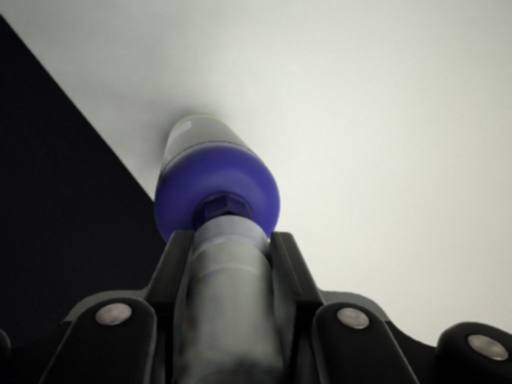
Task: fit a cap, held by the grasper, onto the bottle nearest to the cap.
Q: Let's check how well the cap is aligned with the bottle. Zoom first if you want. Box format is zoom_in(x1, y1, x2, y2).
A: zoom_in(110, 124, 370, 384)
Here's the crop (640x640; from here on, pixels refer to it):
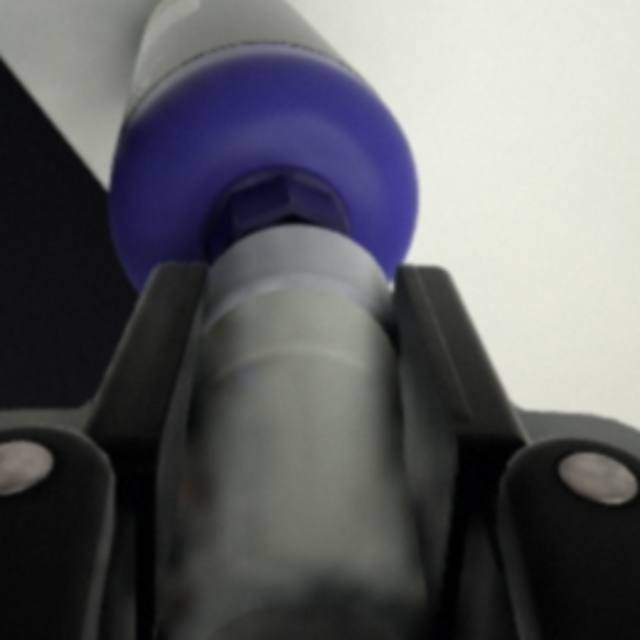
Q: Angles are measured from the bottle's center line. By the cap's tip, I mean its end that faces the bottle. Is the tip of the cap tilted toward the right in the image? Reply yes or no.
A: yes
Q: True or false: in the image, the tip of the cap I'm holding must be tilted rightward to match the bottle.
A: False
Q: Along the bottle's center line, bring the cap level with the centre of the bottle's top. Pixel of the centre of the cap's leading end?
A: (291, 297)
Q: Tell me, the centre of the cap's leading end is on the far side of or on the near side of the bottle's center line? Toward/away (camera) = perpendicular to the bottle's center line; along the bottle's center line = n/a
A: far side
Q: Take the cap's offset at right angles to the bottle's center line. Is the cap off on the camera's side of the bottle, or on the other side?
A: the other side
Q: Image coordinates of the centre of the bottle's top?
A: (288, 272)
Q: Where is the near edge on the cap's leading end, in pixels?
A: (271, 225)
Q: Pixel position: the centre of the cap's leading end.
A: (295, 313)
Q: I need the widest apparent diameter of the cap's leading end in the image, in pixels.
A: 196 px
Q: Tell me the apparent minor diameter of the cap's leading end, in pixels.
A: 174 px
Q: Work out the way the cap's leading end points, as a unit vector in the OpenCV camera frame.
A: [-0.08, -0.31, 0.95]
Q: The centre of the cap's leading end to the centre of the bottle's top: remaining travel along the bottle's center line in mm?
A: 4 mm
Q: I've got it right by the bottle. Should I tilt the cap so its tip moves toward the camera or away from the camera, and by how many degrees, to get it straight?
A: Tip toward the camera, 3°
